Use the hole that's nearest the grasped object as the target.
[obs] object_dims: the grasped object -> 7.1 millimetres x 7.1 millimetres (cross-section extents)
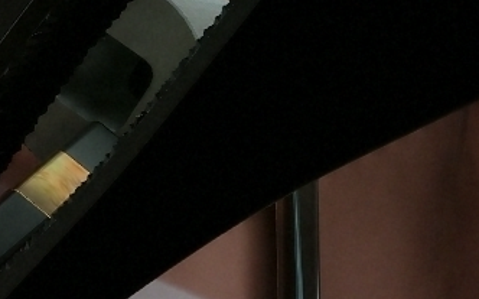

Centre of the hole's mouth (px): (102, 81)
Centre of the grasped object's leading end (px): (99, 150)
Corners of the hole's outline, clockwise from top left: (91, 22), (159, 69), (114, 140), (46, 92)
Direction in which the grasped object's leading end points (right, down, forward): [0.14, -0.24, 0.96]
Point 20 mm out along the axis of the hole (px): (55, 83)
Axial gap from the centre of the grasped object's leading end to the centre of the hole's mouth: 1 mm
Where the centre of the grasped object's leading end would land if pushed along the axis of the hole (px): (101, 150)

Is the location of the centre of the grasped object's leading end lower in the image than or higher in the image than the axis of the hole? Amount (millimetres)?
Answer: 9 mm lower

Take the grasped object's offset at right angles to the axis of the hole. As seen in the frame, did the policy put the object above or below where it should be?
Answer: Below

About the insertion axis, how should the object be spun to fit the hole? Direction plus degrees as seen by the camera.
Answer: CCW 6°

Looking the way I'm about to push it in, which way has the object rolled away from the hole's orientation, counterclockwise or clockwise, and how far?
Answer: Clockwise, 6°.

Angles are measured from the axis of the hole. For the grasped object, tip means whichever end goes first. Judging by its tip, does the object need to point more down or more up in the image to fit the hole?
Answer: down

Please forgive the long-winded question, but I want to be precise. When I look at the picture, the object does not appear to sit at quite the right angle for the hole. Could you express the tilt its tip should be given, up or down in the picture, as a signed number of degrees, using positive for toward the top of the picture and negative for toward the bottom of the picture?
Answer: -10°

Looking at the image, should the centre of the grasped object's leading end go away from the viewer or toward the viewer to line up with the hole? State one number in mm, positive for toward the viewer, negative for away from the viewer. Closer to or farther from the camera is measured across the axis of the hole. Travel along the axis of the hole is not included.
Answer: 1

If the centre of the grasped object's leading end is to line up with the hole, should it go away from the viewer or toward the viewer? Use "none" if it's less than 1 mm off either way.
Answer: Toward

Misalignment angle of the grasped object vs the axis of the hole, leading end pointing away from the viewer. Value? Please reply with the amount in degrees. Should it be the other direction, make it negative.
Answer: 1
